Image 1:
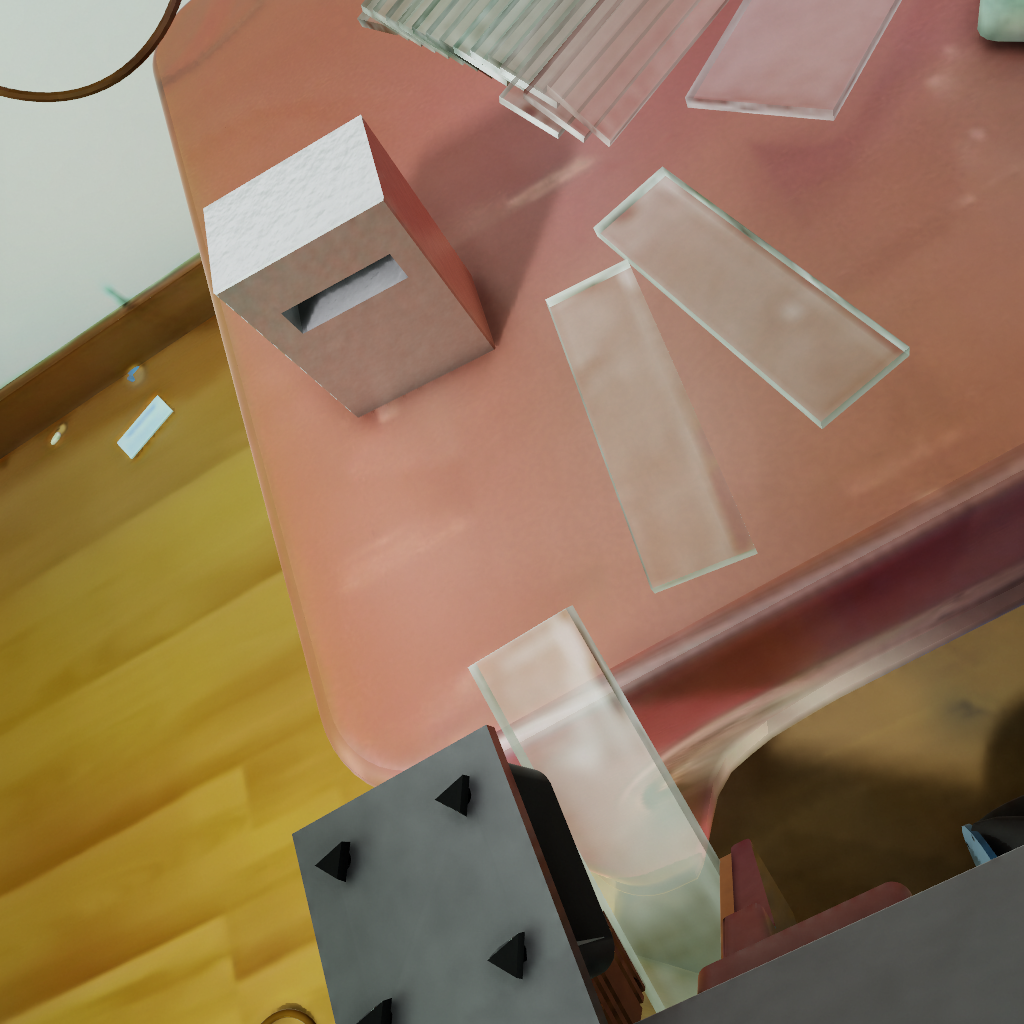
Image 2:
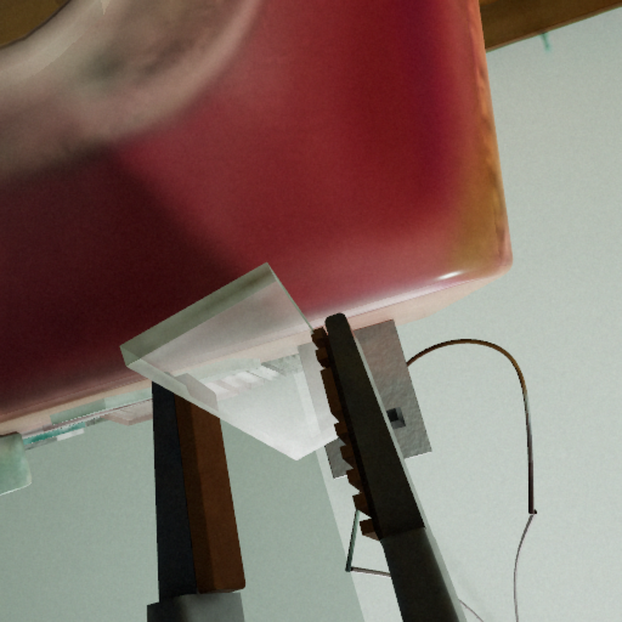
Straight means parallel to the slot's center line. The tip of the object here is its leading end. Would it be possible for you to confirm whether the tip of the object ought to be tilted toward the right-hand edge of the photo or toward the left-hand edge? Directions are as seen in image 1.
It ought to be tilted toward the right-hand edge.
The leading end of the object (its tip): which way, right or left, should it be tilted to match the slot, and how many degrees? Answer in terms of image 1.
Right, 15°
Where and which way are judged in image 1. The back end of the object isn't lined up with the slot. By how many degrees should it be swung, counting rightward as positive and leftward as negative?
-15°
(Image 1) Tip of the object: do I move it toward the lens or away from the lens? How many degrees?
Away from the lens, 18°
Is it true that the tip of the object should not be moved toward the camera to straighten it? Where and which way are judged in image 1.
Yes
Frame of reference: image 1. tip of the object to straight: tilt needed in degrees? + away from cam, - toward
+18°
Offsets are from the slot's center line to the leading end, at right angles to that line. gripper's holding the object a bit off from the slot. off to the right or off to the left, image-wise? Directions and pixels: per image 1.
to the right
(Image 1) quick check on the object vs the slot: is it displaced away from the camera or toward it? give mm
away from the camera, 8 mm
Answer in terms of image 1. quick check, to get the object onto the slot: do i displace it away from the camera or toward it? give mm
toward the camera, 8 mm
